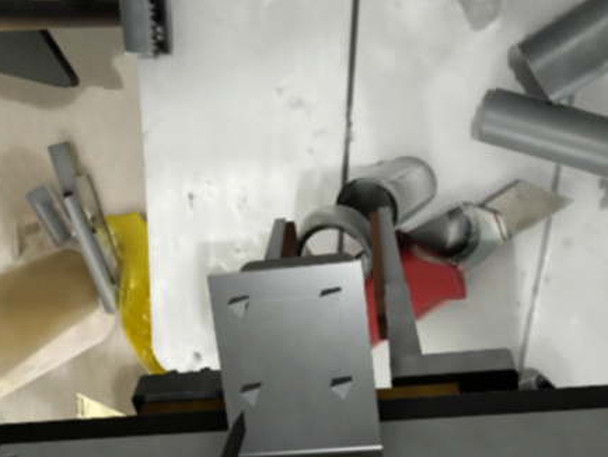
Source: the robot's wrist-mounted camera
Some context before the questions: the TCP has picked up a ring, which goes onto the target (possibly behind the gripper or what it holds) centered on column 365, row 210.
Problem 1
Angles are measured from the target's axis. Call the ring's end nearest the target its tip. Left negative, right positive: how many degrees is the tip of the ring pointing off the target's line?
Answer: -21°
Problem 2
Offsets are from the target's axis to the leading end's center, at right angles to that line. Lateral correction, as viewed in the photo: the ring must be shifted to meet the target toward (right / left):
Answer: Right
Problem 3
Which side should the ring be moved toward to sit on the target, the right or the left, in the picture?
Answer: right
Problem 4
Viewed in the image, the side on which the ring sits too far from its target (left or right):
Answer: Left
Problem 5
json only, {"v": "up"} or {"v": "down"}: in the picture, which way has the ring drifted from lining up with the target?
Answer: {"v": "down"}
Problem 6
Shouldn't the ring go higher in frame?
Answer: Yes
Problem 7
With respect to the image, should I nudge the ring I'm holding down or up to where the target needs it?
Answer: up
